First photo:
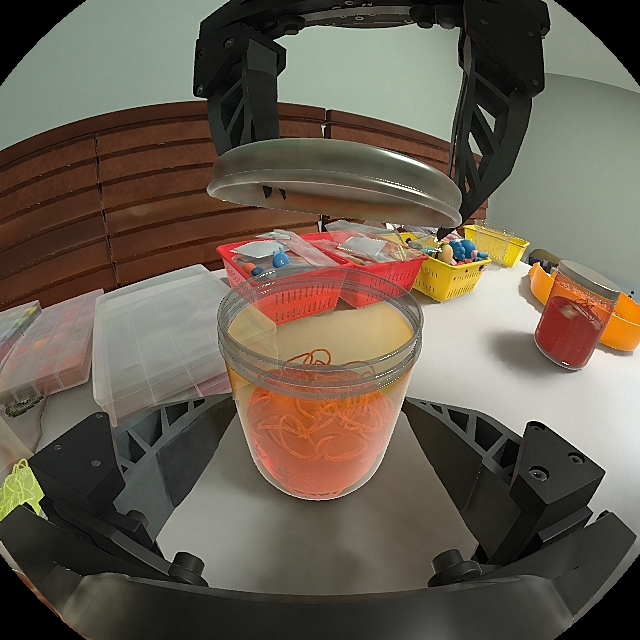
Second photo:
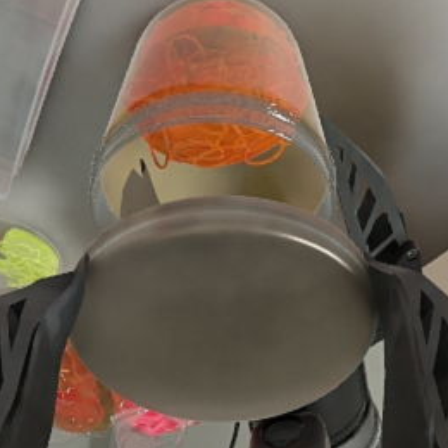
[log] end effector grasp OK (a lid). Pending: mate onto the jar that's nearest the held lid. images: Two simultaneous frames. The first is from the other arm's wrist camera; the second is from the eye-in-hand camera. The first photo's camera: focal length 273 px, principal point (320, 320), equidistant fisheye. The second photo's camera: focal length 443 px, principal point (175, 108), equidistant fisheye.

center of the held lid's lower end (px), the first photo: (334, 207)
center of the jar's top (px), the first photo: (321, 299)
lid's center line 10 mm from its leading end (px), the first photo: (337, 179)
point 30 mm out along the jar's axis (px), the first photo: (322, 223)
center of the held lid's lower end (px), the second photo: (221, 322)
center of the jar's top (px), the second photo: (211, 219)
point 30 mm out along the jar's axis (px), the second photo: (207, 300)
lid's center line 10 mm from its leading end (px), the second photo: (220, 350)
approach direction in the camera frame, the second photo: [0.09, -0.58, 0.81]
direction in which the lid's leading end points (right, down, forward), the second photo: [0.10, -0.35, 0.93]
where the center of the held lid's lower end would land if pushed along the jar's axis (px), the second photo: (224, 221)
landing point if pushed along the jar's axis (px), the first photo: (330, 302)

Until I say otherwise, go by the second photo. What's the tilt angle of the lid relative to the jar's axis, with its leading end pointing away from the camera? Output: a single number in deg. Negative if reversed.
15

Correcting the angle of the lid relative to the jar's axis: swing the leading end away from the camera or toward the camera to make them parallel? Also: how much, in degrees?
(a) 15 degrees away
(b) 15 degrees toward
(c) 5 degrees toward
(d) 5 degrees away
b

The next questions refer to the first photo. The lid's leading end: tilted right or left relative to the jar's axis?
left

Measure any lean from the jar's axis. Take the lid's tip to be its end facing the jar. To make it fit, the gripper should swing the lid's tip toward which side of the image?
Right

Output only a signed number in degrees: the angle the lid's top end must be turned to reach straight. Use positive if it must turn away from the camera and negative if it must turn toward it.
-14

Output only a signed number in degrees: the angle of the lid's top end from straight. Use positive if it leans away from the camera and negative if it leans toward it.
14
